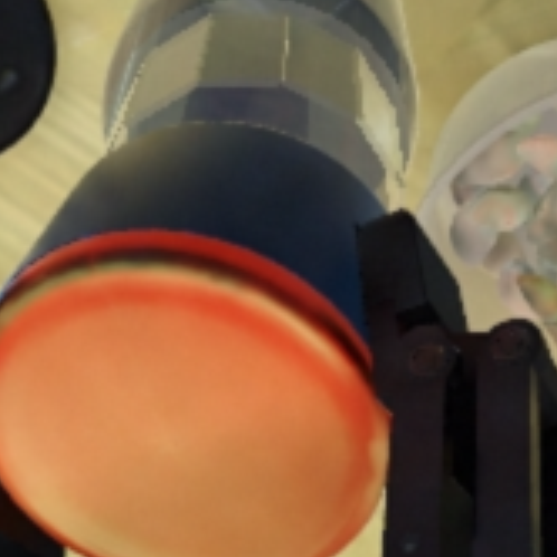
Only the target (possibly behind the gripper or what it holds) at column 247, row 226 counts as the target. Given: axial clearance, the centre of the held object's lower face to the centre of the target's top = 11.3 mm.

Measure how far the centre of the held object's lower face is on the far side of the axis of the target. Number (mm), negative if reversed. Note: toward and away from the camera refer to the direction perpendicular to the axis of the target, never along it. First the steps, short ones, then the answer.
Leading end at (230, 292), target at (247, 226)
Gap along the axis ≈ 11.3 mm
Pushed straight on, it lands at (235, 257)
Its miss has a component of 32.8 px away from the camera
Scale that way ≈ 4.81 px/mm
Offset = 32.8 / 4.81 = 6.8 mm
So: 6.8
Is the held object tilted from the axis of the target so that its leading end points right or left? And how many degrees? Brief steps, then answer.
Leading end at (230, 292)
30 mm back along its center line: (188, 395)
If it were straight, that would be at (216, 406)
The difference has a component of 28.9 px left
At about 6.82 px/mm, that's 28.9 / 6.82 = 4.2 mm
Its rear end leans asin(4.2 / 30) = 8° that way, so its leading end points right
So: Right, 8°
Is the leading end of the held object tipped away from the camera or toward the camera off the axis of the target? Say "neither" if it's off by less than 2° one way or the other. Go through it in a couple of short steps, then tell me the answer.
If it were straight, the held object would be seen about 34° from end-on
It's seen about 33° from end-on
Its rear end leans 34 - 33 = 1° toward the camera, so its leading end points away from the camera
So: neither
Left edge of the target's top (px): (88, 207)
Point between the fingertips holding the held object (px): (202, 319)
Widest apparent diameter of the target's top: 317 px
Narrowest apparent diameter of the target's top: 273 px
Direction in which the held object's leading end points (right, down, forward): [0.20, -0.51, 0.84]
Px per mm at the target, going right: 5.7
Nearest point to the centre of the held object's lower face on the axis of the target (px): (243, 260)
